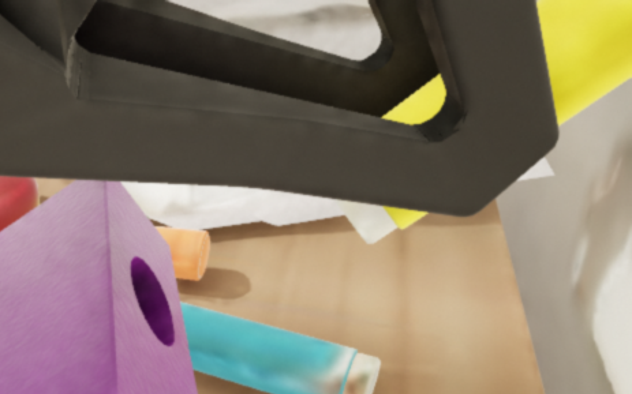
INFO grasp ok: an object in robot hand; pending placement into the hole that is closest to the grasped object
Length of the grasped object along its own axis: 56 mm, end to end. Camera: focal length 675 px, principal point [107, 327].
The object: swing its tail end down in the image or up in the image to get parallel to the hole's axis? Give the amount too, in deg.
Down, 6 degrees
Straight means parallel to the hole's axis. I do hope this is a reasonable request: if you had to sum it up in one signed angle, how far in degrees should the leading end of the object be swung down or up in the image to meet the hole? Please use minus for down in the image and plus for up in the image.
+6°
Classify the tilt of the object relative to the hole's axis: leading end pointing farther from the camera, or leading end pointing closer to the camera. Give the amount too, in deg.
Farther, 5 degrees
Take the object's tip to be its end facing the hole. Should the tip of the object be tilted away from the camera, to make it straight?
No
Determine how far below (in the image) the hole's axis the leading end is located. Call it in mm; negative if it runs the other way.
+3
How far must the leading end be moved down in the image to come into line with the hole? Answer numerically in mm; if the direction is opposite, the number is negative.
-3
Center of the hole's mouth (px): [152, 298]
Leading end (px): [339, 209]
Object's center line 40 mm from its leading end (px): [603, 21]
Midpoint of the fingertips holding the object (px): [476, 144]
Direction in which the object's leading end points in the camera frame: [-0.73, 0.55, 0.41]
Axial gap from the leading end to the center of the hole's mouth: 33 mm
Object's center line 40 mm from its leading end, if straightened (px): [612, 53]
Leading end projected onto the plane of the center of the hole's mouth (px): [162, 311]
